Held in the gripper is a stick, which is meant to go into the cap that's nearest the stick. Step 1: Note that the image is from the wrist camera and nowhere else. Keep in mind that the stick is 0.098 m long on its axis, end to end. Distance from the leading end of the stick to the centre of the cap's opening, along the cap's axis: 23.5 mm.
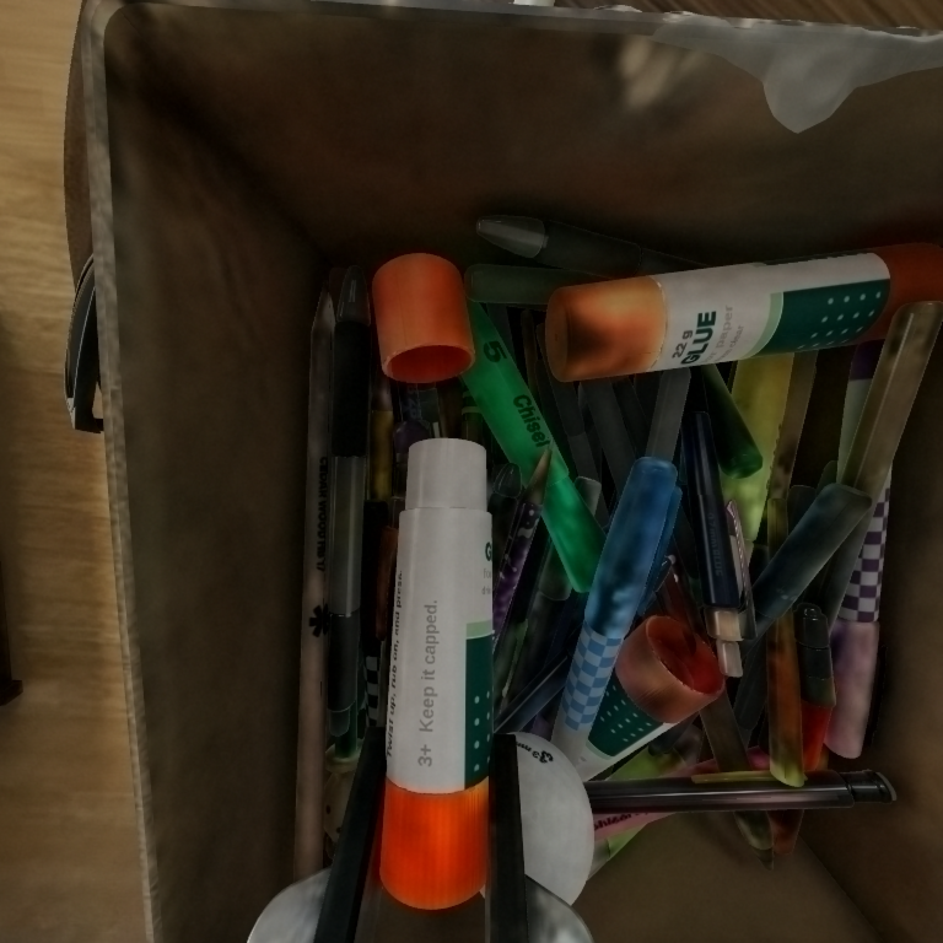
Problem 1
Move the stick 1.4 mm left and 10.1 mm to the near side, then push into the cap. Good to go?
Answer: No. Swing the stick's back end 10° right and 9° to the far side, pivoting on its leading end. Then make that move, and push it straight in.
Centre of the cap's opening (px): (429, 365)
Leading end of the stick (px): (447, 452)
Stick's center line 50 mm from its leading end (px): (443, 629)
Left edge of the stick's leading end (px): (409, 451)
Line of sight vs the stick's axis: 71°
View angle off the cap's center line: 67°
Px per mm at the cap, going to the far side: 1.5
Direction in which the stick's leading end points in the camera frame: [0.01, -0.96, 0.27]
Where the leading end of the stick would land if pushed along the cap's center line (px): (436, 378)
